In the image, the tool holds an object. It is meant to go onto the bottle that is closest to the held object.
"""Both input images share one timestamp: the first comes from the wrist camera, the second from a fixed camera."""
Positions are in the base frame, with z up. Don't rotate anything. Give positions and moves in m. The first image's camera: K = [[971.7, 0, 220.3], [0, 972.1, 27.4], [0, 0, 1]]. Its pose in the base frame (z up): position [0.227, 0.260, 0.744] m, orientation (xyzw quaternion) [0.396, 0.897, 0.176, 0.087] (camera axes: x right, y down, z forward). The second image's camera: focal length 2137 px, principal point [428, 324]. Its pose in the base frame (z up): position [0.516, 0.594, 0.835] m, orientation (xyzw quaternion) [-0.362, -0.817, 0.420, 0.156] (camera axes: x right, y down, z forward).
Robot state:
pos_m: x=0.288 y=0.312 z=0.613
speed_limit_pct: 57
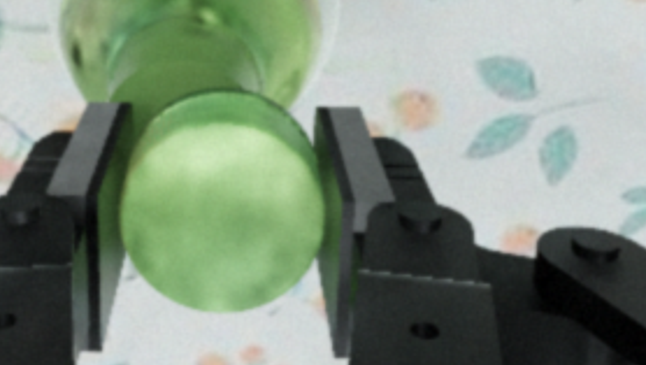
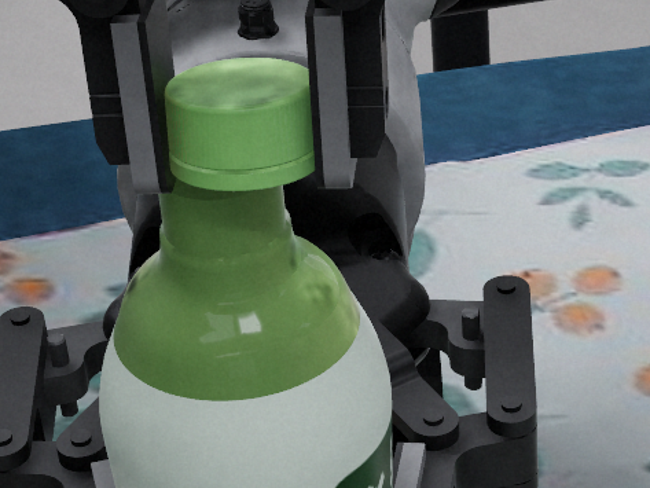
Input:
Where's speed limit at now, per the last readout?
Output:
57%
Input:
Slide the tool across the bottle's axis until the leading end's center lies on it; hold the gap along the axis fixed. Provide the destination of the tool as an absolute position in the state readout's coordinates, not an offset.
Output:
x=0.288 y=0.303 z=0.613
